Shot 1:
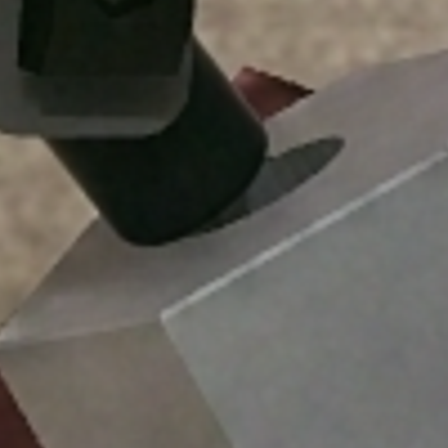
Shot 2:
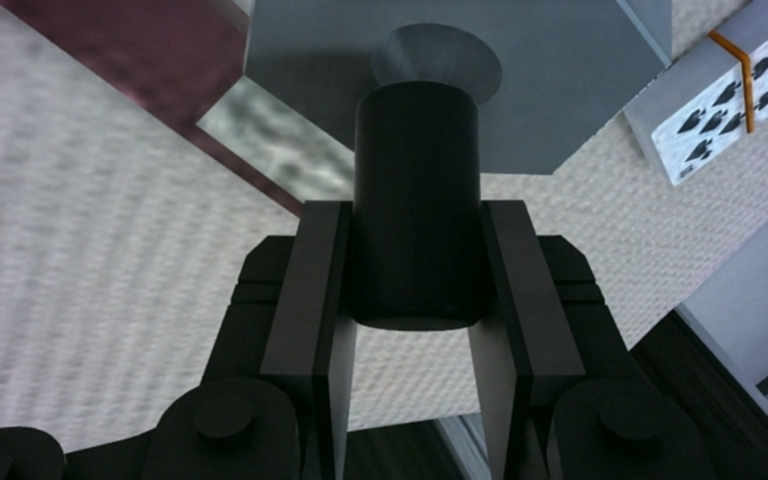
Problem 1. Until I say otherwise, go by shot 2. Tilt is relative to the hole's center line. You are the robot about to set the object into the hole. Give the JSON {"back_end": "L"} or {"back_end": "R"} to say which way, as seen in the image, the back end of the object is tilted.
{"back_end": "R"}
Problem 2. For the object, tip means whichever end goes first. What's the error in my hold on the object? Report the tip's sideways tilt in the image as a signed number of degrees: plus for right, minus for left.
-10°
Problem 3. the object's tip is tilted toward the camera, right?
yes
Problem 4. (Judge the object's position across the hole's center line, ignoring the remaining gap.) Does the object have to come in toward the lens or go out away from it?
in
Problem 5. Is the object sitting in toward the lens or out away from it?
out
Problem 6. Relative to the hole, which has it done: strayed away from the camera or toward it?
away
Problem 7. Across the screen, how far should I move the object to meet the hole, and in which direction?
1.6 mm to the right
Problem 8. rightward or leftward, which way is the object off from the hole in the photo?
leftward
